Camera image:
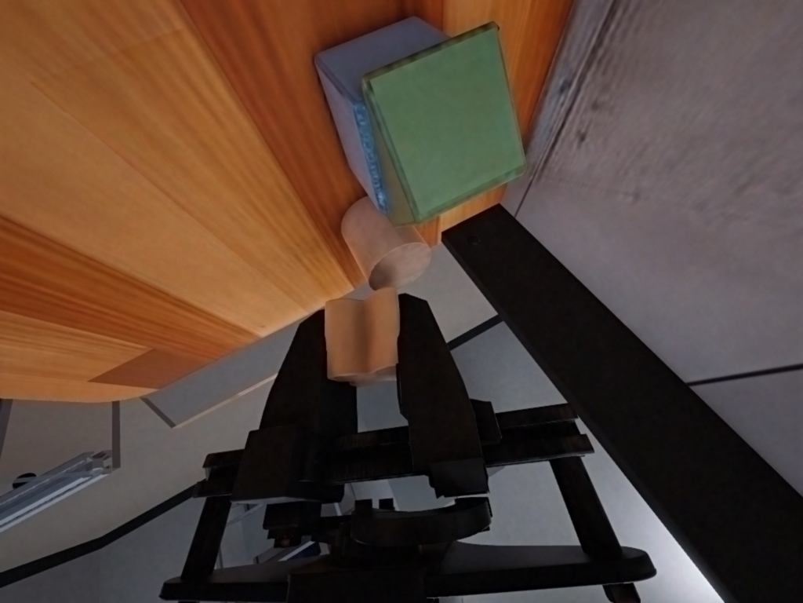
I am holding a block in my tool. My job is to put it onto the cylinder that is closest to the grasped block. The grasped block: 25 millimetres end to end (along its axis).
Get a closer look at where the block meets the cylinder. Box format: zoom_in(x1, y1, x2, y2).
zoom_in(210, 130, 490, 410)
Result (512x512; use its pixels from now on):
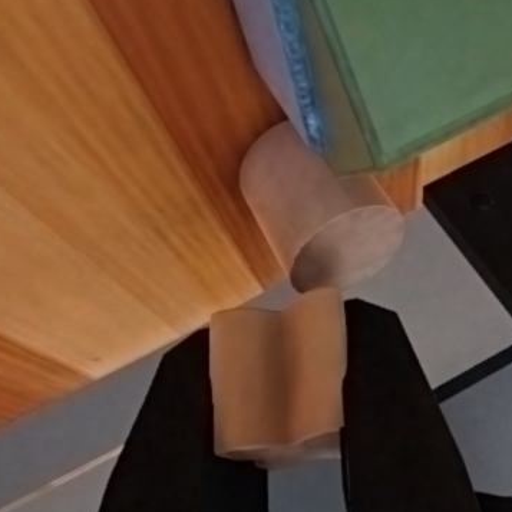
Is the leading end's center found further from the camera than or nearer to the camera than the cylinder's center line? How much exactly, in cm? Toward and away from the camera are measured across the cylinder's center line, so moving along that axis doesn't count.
Nearer, 0.54 cm
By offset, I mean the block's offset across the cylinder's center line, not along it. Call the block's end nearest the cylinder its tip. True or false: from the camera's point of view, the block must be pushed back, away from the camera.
True
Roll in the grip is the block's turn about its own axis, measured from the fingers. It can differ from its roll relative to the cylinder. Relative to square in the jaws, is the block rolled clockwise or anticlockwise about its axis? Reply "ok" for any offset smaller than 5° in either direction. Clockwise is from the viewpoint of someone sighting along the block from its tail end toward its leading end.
ok
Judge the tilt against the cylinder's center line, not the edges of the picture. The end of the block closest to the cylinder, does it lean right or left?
It leans right.
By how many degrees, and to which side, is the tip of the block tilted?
20° to the right
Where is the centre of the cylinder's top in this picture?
(349, 256)
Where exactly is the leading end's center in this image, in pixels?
(293, 325)
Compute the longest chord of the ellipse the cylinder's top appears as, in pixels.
131 px
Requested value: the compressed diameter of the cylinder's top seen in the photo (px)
69 px
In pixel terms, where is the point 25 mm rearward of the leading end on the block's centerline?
(303, 453)
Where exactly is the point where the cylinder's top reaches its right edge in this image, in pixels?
(405, 223)
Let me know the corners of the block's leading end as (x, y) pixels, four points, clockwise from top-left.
(205, 312), (336, 282), (364, 335), (260, 357)
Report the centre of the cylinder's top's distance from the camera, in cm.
10.2 cm
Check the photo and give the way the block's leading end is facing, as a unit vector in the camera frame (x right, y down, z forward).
[-0.12, -0.88, 0.45]
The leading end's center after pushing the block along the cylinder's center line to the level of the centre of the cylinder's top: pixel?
(272, 285)
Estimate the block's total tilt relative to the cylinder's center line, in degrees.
20°
